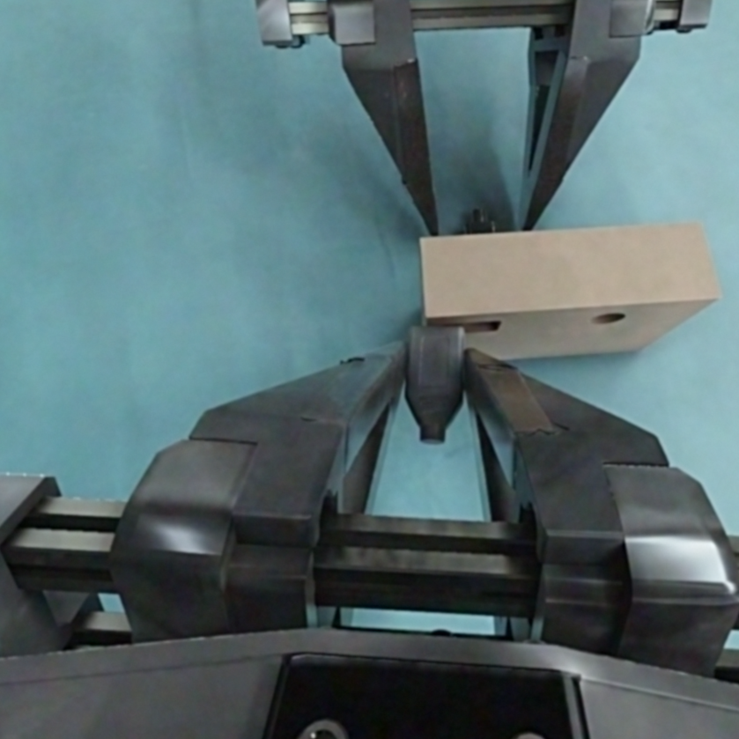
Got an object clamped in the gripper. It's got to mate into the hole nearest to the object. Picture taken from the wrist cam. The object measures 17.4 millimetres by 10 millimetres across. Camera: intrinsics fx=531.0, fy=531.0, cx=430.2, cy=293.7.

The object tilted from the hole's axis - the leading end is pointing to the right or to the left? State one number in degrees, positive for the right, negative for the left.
6

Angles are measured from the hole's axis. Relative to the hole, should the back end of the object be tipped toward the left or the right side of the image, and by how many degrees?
Toward the right side, 6 degrees

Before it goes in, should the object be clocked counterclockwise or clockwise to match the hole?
clockwise

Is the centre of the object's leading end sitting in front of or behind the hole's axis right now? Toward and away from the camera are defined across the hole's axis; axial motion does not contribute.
In front

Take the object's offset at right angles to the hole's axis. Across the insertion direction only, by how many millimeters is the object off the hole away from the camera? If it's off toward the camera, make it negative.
-4.4 mm

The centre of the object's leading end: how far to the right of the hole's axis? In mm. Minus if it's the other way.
-10.8

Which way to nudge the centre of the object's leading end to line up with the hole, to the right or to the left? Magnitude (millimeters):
Right, 10.8 mm

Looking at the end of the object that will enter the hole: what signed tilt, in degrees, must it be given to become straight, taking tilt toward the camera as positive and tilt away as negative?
7°

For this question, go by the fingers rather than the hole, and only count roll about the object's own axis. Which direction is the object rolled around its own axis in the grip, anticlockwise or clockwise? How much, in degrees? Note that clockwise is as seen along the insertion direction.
Anticlockwise, 6°
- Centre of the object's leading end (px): (437,330)
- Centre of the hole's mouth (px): (470,327)
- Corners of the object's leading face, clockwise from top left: (408,324), (464,324), (465,337), (412,336)
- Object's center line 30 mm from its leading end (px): (433,424)
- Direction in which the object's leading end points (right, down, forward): [0.05, -0.89, 0.46]
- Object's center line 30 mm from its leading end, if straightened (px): (445,426)
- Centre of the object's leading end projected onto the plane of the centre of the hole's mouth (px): (437,326)
